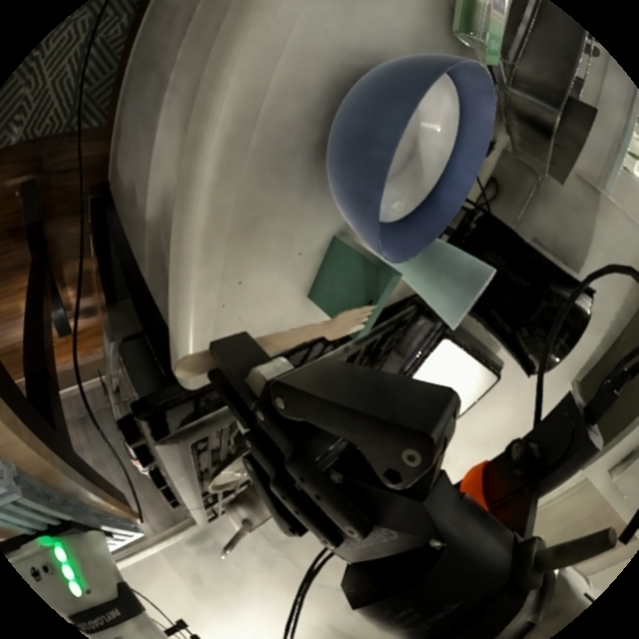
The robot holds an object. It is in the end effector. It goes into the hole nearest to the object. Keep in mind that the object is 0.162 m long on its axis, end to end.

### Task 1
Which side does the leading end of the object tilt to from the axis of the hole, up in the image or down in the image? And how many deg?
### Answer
4 deg down
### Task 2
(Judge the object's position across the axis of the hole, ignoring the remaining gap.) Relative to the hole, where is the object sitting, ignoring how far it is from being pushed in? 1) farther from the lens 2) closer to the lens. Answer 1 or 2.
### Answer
2
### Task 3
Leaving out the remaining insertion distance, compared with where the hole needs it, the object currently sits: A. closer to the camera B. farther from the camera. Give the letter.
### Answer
A
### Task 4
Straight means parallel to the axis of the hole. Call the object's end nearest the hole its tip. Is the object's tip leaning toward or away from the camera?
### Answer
It's leaning toward the camera.
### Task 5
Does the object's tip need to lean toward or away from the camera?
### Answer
It needs to lean away from the camera.
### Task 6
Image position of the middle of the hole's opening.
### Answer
(364, 312)
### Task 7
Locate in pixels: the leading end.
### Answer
(369, 316)
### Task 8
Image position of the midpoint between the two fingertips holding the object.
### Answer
(226, 354)
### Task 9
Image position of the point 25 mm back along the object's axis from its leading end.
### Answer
(351, 321)
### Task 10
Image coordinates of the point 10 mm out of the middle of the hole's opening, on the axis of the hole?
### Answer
(358, 314)
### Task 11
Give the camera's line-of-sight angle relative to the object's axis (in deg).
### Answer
35
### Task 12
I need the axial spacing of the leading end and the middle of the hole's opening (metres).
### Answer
0.0018
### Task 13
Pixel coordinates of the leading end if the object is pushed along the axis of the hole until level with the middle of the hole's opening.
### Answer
(370, 315)
